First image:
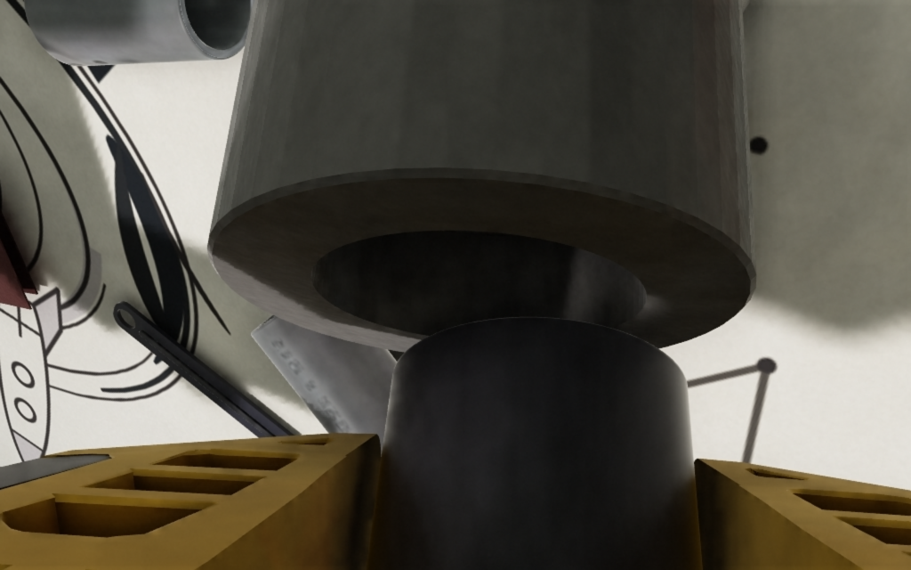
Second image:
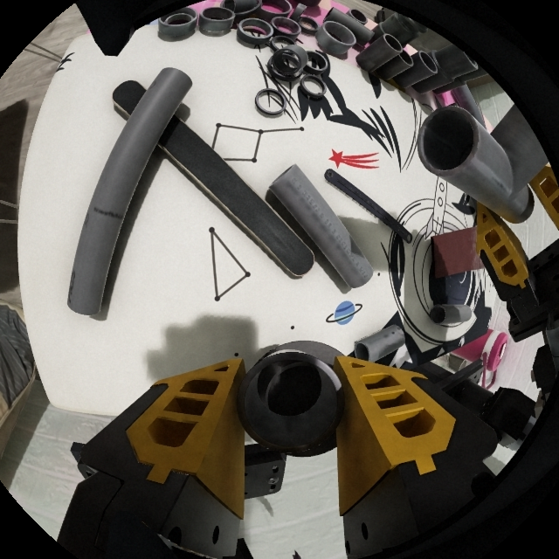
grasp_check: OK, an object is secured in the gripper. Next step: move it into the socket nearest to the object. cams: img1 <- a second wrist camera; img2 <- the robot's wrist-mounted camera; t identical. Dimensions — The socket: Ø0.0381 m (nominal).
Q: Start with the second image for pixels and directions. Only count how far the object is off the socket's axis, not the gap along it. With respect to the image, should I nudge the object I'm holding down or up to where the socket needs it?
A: down
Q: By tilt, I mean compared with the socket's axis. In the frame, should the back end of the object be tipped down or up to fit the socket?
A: up
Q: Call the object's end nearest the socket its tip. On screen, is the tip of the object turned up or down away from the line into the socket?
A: up
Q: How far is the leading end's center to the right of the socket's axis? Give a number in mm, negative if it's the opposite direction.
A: -7.5
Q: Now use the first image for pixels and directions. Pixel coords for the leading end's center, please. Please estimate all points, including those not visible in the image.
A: x=537, y=389
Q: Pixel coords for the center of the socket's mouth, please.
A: x=477, y=296
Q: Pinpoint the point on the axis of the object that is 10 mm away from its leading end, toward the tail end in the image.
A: x=534, y=471
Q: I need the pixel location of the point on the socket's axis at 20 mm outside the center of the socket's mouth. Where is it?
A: x=465, y=473
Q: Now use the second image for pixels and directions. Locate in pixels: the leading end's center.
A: x=289, y=386
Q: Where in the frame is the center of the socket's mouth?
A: x=304, y=398
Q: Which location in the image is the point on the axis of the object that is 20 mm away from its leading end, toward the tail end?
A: x=290, y=395
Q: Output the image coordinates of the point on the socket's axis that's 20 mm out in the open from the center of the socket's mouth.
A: x=308, y=398
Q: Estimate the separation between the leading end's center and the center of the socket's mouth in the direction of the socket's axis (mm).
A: 9.1
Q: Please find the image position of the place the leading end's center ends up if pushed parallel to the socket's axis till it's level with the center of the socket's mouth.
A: x=289, y=387
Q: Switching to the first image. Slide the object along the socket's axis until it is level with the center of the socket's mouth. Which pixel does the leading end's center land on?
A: x=540, y=316
